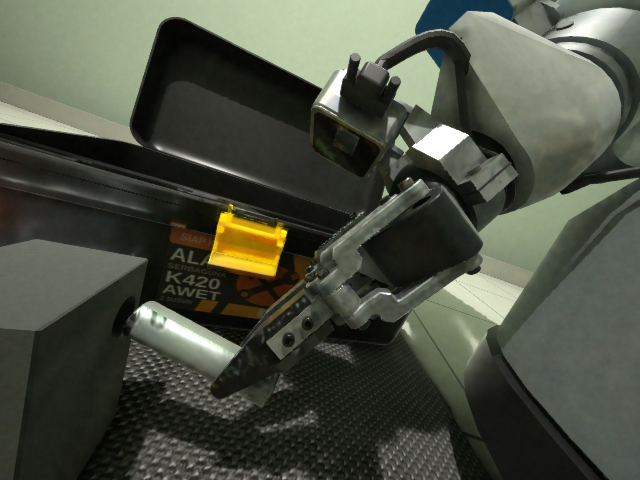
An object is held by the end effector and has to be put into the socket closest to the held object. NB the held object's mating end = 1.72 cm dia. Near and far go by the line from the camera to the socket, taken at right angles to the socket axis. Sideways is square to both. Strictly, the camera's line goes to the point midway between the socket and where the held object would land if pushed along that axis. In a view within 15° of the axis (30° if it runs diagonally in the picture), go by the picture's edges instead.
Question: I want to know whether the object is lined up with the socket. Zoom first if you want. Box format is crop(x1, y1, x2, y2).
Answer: crop(50, 220, 260, 430)
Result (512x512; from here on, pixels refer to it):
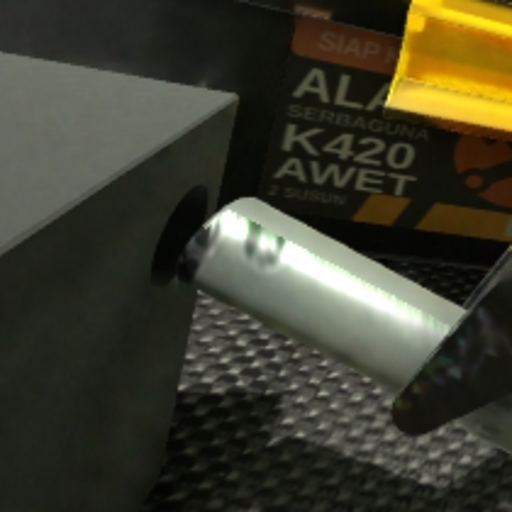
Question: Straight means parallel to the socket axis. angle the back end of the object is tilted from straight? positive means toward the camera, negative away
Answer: +7°
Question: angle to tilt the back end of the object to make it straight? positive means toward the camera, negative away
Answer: -7°
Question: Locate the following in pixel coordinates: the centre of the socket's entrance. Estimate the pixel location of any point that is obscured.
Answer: [181, 234]
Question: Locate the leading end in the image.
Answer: [215, 235]
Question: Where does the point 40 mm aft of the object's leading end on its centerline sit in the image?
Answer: [399, 331]
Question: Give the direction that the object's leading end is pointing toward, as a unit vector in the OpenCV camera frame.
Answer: [-0.86, -0.51, -0.08]
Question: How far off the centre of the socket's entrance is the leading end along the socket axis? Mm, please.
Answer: 5.3 mm
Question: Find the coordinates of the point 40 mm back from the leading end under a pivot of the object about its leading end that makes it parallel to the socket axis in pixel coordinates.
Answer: [432, 257]
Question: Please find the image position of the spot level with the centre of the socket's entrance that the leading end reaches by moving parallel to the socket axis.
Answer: [182, 232]
